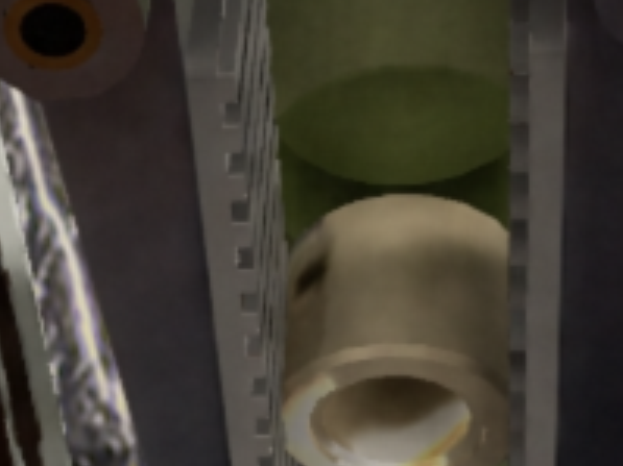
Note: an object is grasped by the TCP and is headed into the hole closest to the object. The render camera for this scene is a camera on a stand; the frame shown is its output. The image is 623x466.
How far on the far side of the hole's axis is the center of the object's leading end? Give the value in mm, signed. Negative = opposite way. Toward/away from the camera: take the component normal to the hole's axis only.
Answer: 6
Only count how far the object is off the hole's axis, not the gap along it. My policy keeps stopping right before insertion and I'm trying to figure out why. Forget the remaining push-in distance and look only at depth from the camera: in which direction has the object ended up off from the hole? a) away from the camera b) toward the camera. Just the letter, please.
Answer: a
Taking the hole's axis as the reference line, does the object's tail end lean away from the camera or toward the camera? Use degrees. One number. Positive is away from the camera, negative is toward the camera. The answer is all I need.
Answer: 1.5
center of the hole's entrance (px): [402, 171]
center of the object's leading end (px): [404, 268]
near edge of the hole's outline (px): [403, 63]
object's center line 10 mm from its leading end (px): [399, 363]
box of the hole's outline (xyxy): [256, 64, 552, 267]
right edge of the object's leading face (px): [528, 268]
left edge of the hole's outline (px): [255, 175]
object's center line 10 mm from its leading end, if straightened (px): [402, 361]
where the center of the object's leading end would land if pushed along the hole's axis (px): [404, 219]
